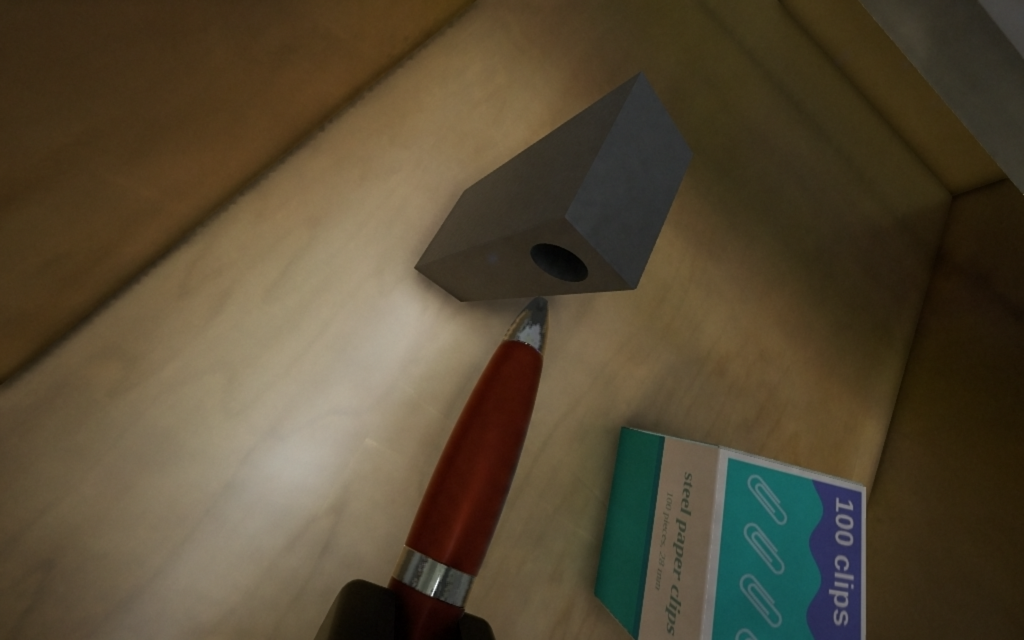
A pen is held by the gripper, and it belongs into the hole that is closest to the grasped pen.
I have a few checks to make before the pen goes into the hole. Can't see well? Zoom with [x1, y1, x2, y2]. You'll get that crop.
[420, 200, 740, 520]
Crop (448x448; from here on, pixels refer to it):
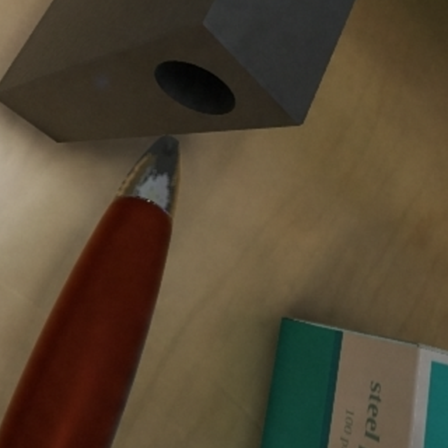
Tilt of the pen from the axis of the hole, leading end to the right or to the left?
left
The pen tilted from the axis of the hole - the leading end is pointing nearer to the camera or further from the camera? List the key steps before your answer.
If it were straight, the pen would be seen about 69° from end-on
It's seen about 51° from end-on
Its tail end leans 69 - 51 = 18° nearer to the camera, so its leading end points further from the camera
Answer: further
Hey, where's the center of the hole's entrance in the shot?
(194, 89)
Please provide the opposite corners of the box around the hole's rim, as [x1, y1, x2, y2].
[154, 60, 235, 114]
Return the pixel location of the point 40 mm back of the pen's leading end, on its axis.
(73, 382)
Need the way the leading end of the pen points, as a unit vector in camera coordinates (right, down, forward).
[0.34, -0.76, 0.56]
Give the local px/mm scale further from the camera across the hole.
2.7
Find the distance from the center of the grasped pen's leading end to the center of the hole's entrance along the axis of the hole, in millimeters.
10.8 mm
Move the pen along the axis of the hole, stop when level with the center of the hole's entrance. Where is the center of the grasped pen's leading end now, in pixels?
(196, 89)
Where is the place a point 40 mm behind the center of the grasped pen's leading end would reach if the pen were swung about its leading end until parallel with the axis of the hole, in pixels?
(51, 374)
